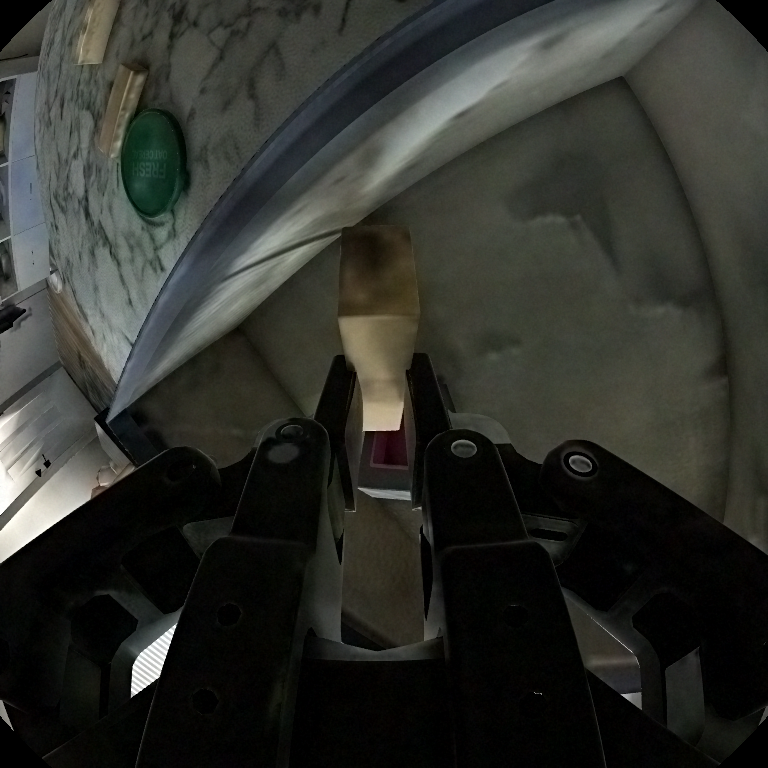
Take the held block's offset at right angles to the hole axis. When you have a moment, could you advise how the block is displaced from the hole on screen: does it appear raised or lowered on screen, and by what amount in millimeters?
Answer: Raised, 6.1 mm

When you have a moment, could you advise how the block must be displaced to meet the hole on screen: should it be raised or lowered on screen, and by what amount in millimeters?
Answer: Lowered, 6.1 mm

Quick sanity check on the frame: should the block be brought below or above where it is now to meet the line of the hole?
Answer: Below

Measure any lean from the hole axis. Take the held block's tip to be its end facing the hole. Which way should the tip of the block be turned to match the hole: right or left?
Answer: Right

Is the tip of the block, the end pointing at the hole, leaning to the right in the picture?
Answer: No

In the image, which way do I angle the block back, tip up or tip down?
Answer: Tip down

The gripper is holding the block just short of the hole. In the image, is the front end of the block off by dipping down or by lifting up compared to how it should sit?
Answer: up

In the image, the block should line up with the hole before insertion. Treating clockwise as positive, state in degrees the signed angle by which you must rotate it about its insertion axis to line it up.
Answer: +9°
